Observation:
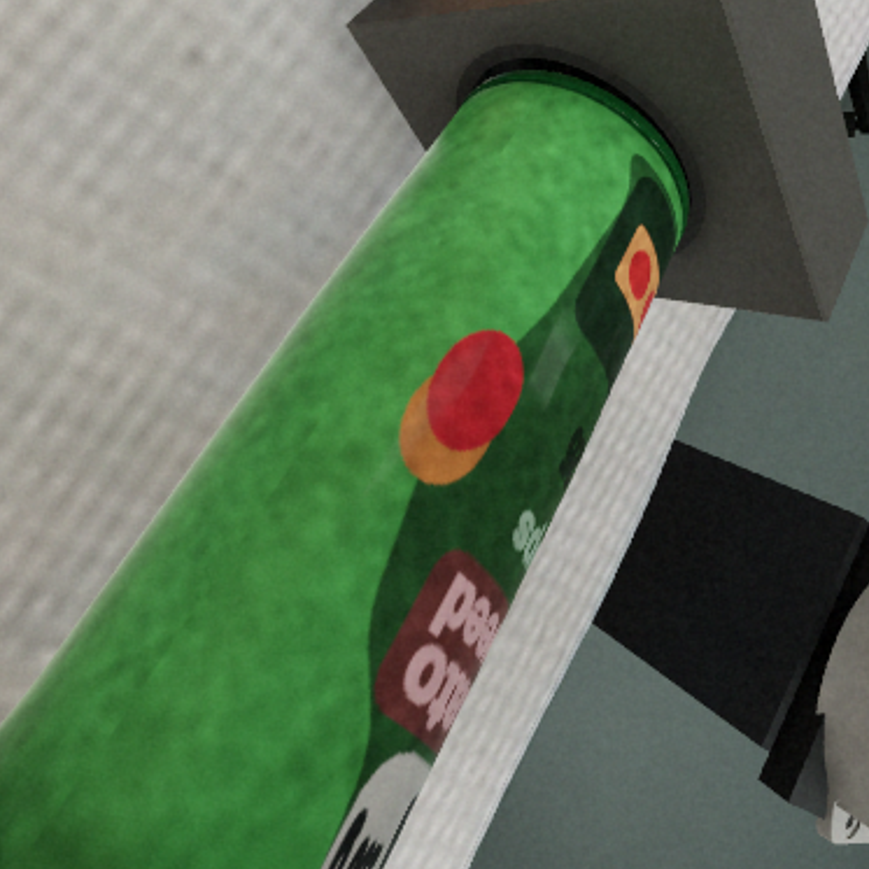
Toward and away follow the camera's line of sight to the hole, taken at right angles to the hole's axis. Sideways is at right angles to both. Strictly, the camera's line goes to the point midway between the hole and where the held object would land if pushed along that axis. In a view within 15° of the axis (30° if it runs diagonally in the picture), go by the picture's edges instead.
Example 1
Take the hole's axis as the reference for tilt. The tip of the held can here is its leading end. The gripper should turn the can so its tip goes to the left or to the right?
So the tip goes to the right.
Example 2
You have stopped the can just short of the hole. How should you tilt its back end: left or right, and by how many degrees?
Left, 3°
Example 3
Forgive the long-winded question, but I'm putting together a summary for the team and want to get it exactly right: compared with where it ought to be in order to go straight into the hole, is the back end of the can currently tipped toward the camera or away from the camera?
Toward
